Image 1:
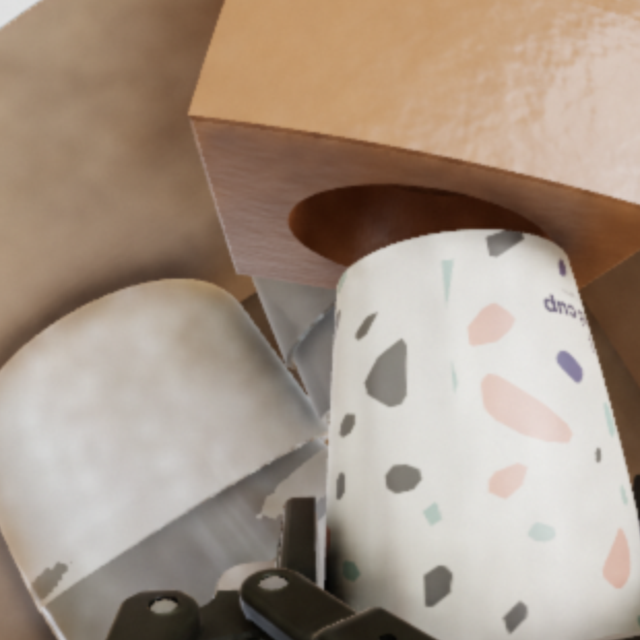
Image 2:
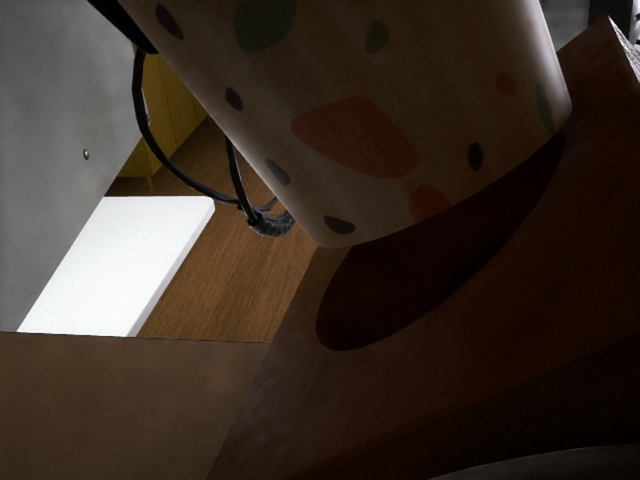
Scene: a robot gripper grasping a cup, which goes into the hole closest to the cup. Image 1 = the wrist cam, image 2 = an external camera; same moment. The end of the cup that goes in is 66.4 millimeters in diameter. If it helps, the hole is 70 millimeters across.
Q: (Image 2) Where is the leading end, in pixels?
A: (433, 169)
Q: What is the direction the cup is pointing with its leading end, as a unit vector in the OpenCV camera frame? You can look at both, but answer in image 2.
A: [0.52, 0.82, 0.24]
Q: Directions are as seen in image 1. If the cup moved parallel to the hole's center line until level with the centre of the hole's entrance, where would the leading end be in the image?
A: (457, 248)
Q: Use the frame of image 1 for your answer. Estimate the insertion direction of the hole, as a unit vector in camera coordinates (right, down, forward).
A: [0.15, -0.98, 0.14]
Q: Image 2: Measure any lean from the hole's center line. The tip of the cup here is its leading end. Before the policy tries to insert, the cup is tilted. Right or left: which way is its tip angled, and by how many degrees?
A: Left, 14 degrees
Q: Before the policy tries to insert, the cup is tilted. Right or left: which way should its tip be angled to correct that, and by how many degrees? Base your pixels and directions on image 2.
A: Right, 14 degrees
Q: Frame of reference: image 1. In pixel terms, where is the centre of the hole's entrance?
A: (420, 244)
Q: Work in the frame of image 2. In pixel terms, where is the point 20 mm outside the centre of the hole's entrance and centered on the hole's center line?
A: (364, 162)
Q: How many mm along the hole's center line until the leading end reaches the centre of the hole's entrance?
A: 8.9 mm
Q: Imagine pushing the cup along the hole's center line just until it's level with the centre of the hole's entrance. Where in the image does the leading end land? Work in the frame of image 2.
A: (460, 197)
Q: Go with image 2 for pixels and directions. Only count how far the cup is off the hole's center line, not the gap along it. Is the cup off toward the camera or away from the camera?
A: toward the camera
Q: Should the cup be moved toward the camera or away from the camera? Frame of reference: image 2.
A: away from the camera
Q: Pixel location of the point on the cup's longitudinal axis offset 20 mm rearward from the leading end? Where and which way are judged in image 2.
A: (386, 86)
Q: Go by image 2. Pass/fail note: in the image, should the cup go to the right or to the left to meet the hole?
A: To the left
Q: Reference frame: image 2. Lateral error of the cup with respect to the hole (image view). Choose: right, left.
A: Right
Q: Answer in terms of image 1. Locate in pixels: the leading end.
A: (453, 280)
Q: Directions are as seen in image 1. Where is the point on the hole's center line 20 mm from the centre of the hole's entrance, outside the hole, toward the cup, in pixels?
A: (410, 317)
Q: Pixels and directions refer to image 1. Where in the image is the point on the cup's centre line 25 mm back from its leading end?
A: (464, 375)
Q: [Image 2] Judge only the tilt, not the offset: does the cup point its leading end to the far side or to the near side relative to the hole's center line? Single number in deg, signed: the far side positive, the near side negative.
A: -1
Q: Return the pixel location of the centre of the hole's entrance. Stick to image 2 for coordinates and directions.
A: (426, 224)
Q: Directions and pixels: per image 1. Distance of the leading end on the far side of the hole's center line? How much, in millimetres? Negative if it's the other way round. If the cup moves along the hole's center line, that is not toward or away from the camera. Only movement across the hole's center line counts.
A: -0.4
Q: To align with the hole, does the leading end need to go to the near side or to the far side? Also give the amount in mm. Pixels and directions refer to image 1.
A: 0.4 mm to the far side
